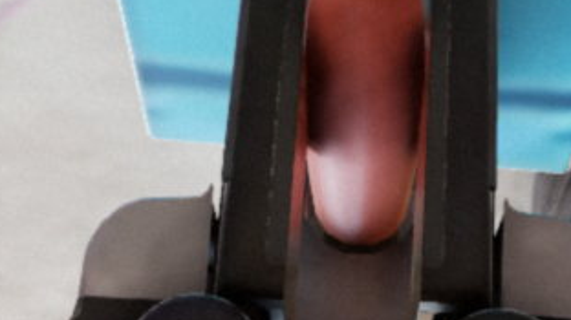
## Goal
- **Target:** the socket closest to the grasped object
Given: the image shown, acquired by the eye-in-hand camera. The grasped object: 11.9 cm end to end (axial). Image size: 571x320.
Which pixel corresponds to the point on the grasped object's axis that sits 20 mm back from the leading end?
[363, 127]
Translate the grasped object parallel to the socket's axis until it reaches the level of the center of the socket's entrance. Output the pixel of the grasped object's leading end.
[360, 219]
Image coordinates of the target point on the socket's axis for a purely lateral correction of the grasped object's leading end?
[361, 196]
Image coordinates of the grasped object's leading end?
[360, 212]
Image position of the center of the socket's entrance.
[360, 204]
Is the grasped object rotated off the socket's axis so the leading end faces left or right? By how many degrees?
0.3° left
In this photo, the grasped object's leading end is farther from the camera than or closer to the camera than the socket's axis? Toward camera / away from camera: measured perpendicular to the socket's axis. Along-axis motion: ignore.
closer
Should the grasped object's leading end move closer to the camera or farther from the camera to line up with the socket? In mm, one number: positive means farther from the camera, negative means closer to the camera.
2.4
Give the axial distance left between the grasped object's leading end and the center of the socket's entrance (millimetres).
2.0
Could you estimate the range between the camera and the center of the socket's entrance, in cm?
16.2 cm
